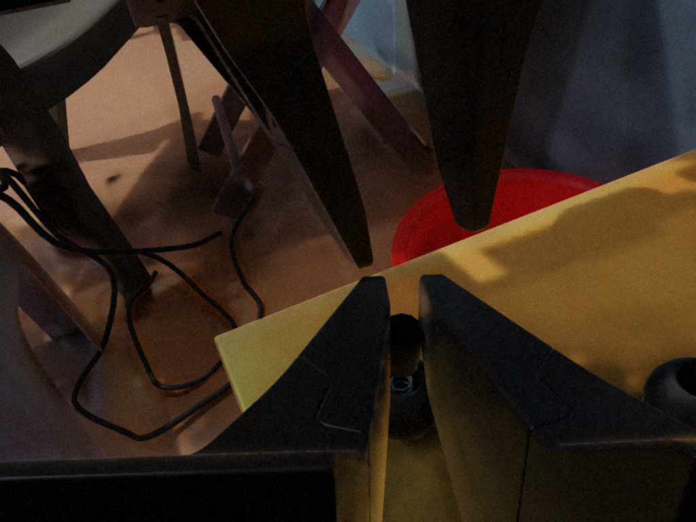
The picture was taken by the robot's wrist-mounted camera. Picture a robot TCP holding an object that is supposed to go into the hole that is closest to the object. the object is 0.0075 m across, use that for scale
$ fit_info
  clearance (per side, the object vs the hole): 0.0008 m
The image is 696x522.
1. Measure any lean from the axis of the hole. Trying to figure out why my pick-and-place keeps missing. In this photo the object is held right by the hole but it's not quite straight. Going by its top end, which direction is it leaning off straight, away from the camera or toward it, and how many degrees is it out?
Toward the camera, 11°
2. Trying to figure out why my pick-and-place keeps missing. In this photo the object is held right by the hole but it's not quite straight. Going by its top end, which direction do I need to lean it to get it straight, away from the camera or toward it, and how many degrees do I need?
Away from the camera, 11°
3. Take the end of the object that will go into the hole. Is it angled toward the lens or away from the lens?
Away from the lens
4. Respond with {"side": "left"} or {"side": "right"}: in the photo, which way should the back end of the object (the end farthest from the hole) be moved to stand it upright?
{"side": "left"}
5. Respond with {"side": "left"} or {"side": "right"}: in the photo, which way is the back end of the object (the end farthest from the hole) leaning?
{"side": "right"}
